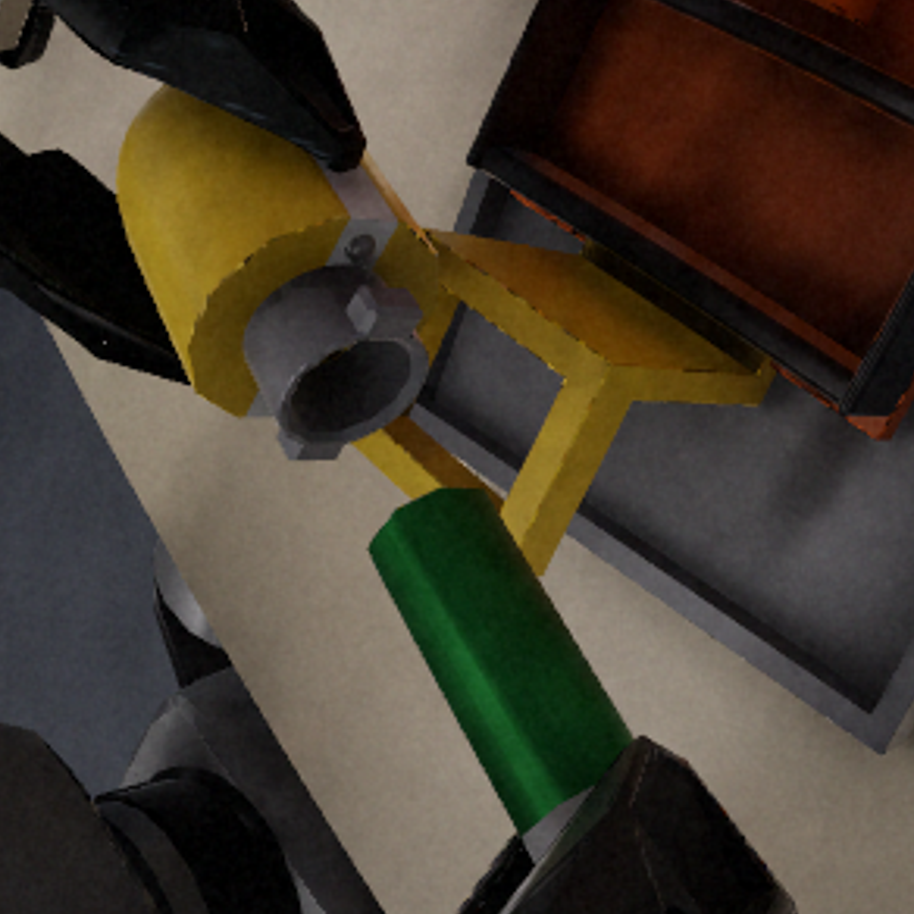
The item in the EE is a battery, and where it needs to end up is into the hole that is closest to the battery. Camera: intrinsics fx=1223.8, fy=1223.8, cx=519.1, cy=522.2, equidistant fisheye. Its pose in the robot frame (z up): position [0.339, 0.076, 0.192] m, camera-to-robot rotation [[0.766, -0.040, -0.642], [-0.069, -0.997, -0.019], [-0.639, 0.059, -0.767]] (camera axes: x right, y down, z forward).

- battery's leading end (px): [426, 525]
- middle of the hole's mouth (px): [354, 392]
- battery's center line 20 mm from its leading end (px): [512, 675]
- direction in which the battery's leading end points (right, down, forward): [-0.46, -0.76, 0.45]
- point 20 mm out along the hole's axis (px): [426, 519]
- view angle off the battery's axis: 61°
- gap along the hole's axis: 22.3 mm
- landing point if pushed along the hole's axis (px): [345, 380]

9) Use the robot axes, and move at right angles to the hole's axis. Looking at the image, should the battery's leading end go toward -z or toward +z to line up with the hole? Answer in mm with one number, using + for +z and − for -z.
-2.6

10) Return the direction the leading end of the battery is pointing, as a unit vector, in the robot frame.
[-0.61, 0.78, -0.09]

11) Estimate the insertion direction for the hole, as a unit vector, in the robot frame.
[-0.61, 0.78, -0.09]

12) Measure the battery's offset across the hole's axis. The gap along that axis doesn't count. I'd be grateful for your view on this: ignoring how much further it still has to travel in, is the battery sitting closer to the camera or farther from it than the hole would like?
closer

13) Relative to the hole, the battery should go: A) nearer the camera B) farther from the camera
B

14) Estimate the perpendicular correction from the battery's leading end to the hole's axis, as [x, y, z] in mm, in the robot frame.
[-1.2, -1.2, -2.6]

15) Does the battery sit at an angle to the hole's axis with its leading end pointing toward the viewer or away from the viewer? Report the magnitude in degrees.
0°
